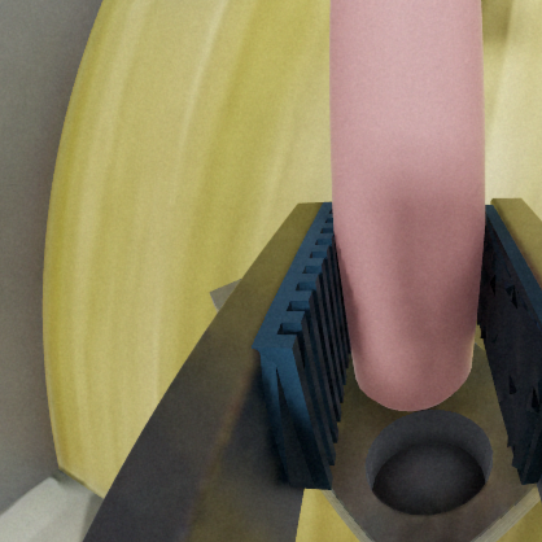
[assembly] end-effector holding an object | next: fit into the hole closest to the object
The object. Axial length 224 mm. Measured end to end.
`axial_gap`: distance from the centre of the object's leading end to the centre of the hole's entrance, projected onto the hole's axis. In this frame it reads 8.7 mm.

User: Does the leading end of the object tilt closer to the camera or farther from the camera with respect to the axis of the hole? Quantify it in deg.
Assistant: closer, 3°
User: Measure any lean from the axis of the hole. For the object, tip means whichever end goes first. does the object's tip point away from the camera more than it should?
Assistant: no
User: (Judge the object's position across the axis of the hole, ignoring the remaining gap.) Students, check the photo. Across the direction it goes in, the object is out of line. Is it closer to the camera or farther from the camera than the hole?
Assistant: Farther
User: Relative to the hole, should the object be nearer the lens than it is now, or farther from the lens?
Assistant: Nearer
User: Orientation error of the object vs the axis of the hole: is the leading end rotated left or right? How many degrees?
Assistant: right, 1°
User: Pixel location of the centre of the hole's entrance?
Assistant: (429, 459)
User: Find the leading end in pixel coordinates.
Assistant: (414, 376)
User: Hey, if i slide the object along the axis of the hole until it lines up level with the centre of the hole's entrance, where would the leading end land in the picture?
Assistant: (414, 400)
